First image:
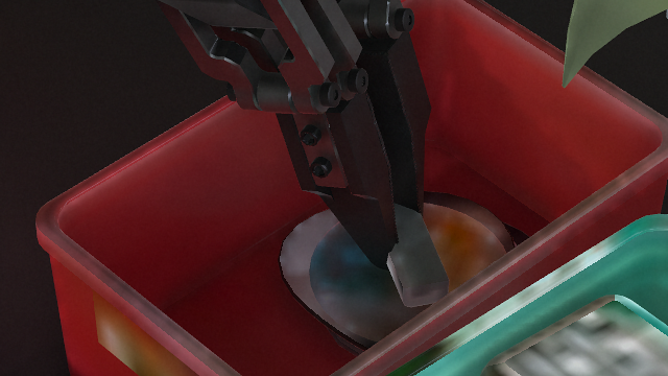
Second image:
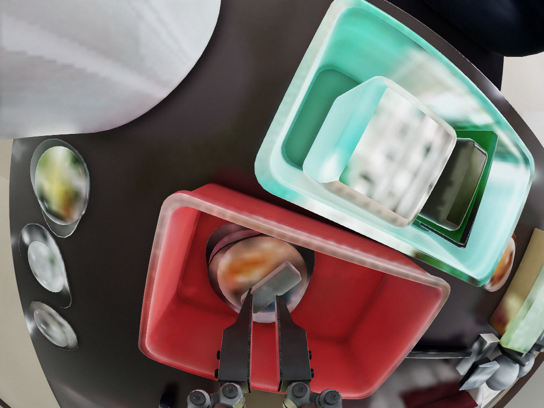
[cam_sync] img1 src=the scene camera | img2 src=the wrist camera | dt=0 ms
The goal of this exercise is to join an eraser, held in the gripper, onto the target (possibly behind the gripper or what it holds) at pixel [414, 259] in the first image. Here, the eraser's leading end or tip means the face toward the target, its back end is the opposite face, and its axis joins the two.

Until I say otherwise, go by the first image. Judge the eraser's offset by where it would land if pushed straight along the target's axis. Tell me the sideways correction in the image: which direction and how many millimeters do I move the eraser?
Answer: Right, 2 mm
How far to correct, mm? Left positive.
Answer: -2 mm
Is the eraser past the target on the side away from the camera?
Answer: No
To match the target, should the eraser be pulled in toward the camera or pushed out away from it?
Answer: Pushed out
